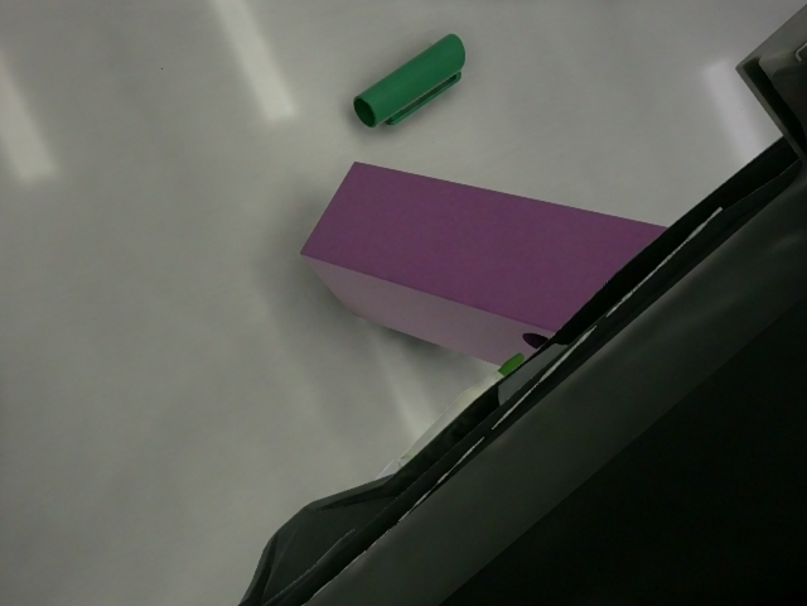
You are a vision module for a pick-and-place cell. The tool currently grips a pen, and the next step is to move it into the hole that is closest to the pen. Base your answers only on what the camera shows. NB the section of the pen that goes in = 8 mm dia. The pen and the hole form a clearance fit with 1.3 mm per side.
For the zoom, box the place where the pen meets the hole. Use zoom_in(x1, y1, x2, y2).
zoom_in(450, 290, 580, 420)
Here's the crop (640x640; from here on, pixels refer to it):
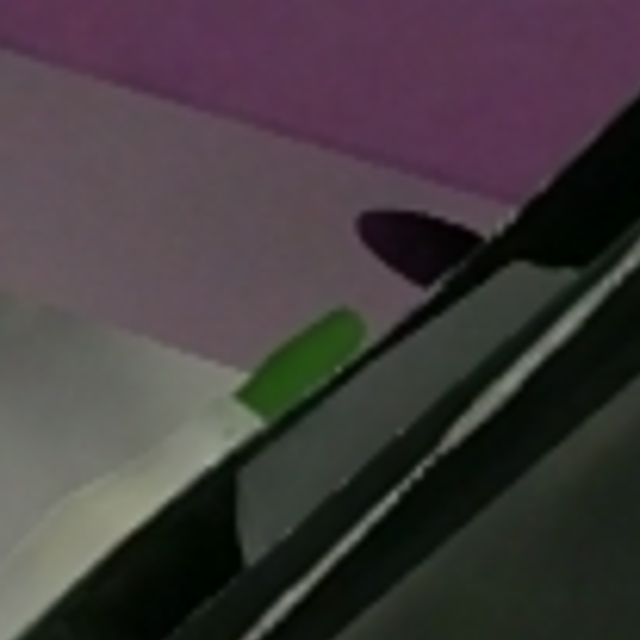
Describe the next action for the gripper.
Swing the pen's back end 16.6° right, pivoting on its leading end. Move the pen 3.3 mm right and 5.1 mm farther from the camera. Then push it straight in.
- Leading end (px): [357, 313]
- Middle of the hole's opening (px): [460, 267]
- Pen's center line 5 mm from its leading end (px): [285, 393]
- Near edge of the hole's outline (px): [478, 232]
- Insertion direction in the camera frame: [0.45, -0.84, 0.30]
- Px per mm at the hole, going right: 22.1
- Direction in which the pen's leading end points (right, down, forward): [0.69, -0.69, 0.24]
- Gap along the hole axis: 5.8 mm
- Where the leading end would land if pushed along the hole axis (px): [409, 203]
